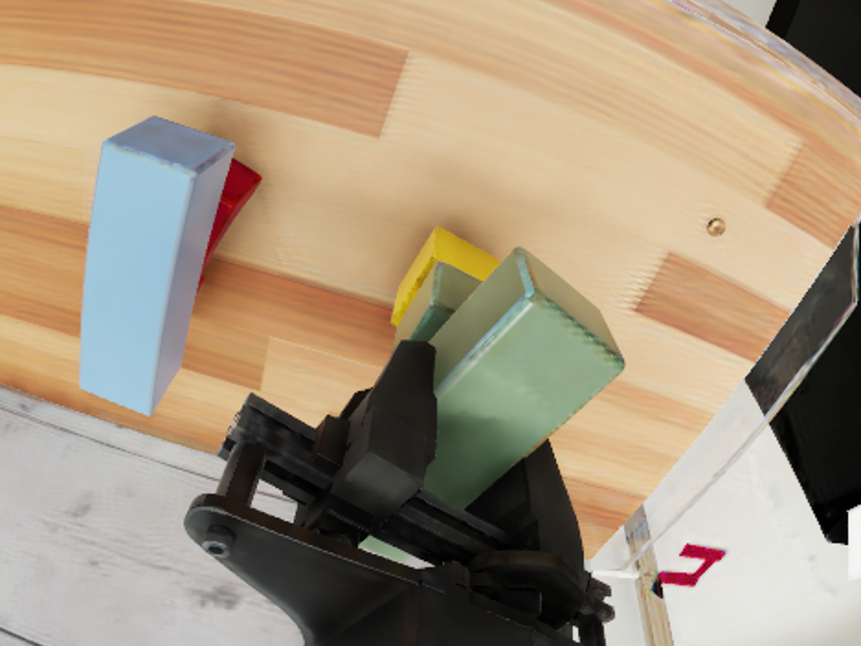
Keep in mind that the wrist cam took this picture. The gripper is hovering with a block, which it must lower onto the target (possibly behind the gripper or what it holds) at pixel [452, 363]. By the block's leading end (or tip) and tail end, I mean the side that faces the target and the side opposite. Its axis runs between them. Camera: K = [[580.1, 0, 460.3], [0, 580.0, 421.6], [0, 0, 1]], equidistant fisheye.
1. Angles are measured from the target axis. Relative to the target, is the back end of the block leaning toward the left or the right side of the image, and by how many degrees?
Toward the right side, 3 degrees
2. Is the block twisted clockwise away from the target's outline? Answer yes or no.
Yes
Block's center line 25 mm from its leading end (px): (456, 446)
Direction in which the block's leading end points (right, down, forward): [-0.04, -0.61, 0.79]
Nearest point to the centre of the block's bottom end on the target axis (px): (452, 376)
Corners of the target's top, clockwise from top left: (425, 302), (524, 344), (476, 417), (384, 382)
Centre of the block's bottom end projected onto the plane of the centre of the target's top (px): (453, 376)
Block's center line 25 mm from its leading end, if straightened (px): (449, 451)
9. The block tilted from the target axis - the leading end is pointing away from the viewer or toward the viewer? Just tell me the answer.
Away
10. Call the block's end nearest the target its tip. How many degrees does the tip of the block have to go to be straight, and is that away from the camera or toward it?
4°, toward the camera
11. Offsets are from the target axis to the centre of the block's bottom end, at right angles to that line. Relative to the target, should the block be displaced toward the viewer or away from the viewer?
Toward the viewer
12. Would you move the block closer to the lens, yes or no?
Yes
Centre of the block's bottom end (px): (452, 388)
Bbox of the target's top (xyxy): [384, 302, 524, 417]
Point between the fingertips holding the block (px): (452, 407)
